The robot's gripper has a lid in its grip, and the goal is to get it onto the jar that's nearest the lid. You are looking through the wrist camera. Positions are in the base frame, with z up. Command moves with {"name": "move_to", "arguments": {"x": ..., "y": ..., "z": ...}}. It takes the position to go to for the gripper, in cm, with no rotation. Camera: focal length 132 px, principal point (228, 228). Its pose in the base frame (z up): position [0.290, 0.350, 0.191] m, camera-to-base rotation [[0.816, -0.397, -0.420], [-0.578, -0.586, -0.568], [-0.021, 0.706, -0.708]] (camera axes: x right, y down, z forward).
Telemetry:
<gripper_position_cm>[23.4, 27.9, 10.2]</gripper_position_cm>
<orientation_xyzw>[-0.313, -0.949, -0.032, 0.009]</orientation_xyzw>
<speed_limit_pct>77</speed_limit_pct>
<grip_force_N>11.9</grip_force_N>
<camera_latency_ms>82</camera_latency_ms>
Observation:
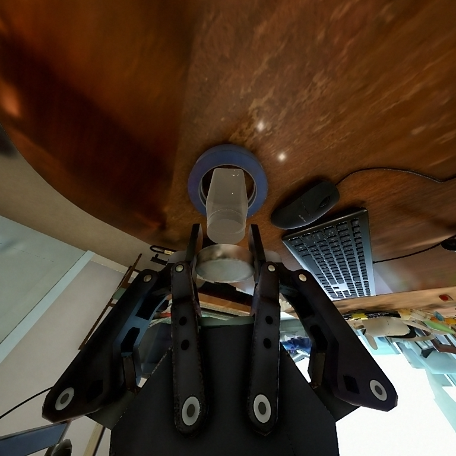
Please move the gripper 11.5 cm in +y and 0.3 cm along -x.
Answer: {"name": "move_to", "arguments": {"x": 23.1, "y": 39.4, "z": 10.2}}
